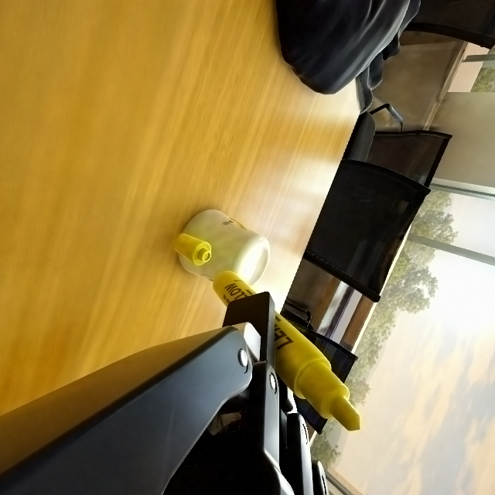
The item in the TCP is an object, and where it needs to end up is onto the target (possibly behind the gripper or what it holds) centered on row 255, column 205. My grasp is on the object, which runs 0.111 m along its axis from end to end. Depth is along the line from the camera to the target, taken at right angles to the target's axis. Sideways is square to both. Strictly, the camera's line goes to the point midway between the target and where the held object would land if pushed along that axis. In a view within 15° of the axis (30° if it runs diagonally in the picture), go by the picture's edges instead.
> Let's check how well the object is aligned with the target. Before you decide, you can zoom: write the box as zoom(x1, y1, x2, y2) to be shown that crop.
zoom(180, 210, 290, 320)
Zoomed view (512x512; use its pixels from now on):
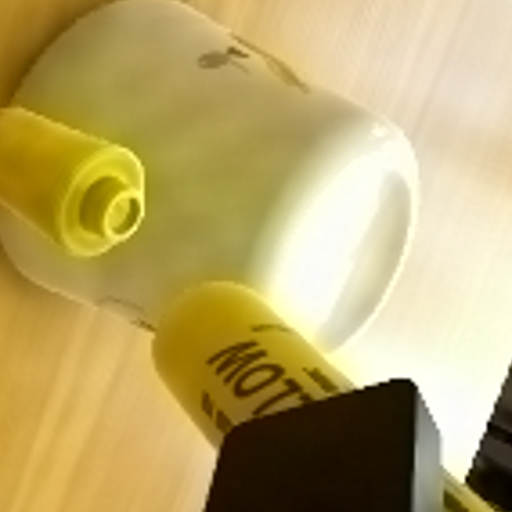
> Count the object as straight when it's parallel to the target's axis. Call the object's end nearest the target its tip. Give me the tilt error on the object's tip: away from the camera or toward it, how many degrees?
Away from the camera, 30°
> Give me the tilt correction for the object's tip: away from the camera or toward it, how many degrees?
Toward the camera, 30°
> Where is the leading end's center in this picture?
[210, 338]
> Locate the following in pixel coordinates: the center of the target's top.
[116, 211]
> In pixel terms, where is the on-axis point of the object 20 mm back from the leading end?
[261, 393]
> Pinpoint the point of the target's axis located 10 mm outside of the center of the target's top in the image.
[161, 236]
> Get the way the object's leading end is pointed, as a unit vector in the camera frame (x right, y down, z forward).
[-0.40, -0.22, 0.89]
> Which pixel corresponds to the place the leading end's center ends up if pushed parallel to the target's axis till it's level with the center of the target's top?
[95, 269]
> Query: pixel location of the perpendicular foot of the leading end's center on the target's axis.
[233, 276]
